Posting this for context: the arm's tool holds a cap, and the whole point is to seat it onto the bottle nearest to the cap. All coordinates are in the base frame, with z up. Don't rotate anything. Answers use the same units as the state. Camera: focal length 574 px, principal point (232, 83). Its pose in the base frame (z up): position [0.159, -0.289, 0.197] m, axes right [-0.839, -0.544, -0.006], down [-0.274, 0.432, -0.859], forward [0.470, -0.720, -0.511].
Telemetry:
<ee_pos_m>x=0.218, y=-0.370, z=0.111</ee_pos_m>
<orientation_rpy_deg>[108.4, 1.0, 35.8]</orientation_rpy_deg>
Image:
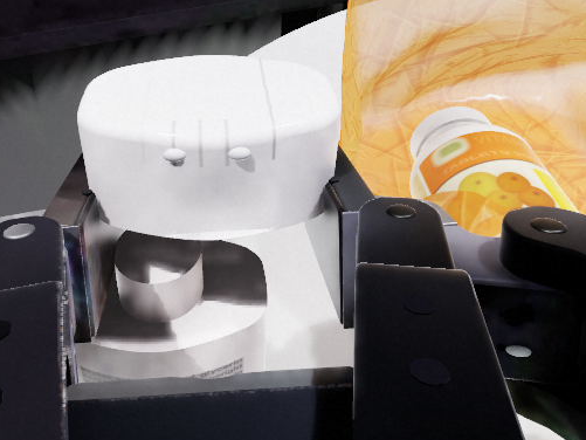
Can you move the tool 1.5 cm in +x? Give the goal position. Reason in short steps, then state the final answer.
Now at x=0.218, y=-0.370, z=0.111
Move by x=0.015, y=0.000, z=0.000
x: 0.218 + 0.015 = 0.233
y: -0.370 + 0.000 = -0.370
z: 0.111 + 0.000 = 0.111
Answer: x=0.233, y=-0.370, z=0.111
